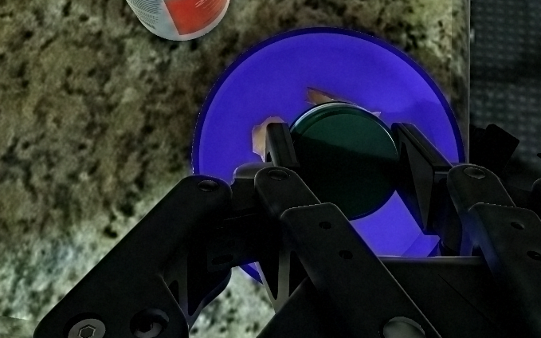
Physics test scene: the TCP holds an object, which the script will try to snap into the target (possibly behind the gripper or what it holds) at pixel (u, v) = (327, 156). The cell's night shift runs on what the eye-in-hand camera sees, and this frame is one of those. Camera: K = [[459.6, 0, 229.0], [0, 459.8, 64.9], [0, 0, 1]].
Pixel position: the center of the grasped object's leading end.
(335, 154)
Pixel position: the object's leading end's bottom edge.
(334, 207)
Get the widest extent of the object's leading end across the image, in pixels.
109 px
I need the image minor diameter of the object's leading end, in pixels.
106 px
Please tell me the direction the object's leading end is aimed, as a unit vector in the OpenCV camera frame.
[0.02, -0.07, 1.00]
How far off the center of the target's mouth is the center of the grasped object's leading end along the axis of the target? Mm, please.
Can't tell exactly when looking along the axis: probably 17 to 39 mm. A look from the side would help.
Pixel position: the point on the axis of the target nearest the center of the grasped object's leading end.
(340, 153)
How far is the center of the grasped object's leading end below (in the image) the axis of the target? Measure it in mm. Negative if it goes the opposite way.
+0.4
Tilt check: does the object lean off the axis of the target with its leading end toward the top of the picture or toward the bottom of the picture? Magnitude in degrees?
Up, 17 deg
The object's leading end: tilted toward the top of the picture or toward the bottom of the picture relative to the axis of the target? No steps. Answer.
Up
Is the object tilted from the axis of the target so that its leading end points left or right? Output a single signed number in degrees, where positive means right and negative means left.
-1
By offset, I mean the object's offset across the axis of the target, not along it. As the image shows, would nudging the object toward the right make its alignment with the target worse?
No
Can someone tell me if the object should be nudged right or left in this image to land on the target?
It should be nudged right.
